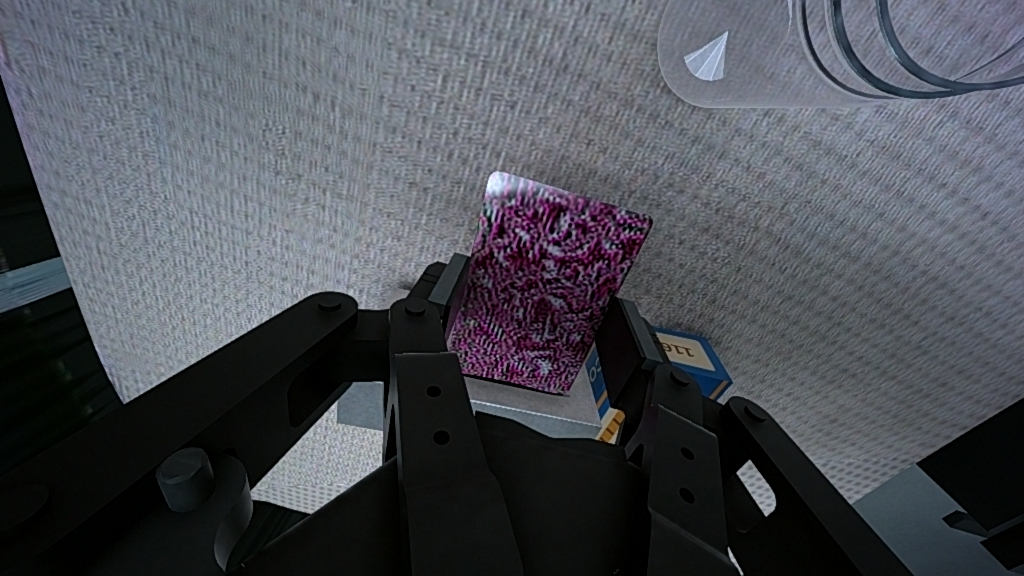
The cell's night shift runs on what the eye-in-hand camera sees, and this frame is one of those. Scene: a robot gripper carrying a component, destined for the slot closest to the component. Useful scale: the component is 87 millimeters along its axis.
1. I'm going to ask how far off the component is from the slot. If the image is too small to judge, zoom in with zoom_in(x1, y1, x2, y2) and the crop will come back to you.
zoom_in(280, 100, 660, 480)
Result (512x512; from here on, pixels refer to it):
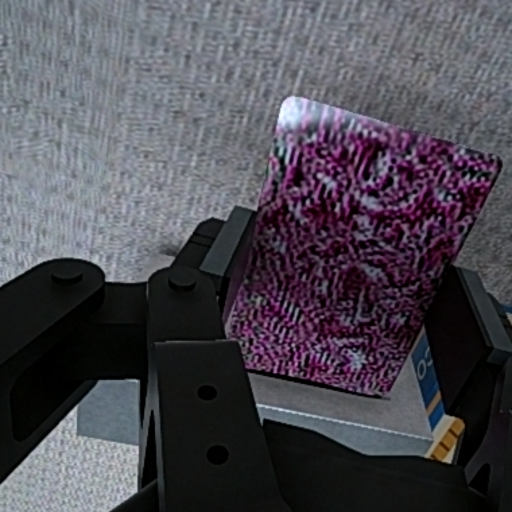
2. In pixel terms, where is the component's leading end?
(306, 380)
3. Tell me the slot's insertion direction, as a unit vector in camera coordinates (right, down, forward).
[-0.28, 0.84, 0.47]
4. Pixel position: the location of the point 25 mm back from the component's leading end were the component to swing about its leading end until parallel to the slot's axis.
(328, 323)
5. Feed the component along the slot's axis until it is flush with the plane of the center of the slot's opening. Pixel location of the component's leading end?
(300, 396)
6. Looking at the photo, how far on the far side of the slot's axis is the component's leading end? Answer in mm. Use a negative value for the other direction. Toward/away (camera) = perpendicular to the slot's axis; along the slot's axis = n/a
-8
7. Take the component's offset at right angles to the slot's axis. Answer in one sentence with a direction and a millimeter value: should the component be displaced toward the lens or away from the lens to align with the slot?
It should be displaced 8 mm away from the lens.
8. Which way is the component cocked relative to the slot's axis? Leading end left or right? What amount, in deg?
1° right
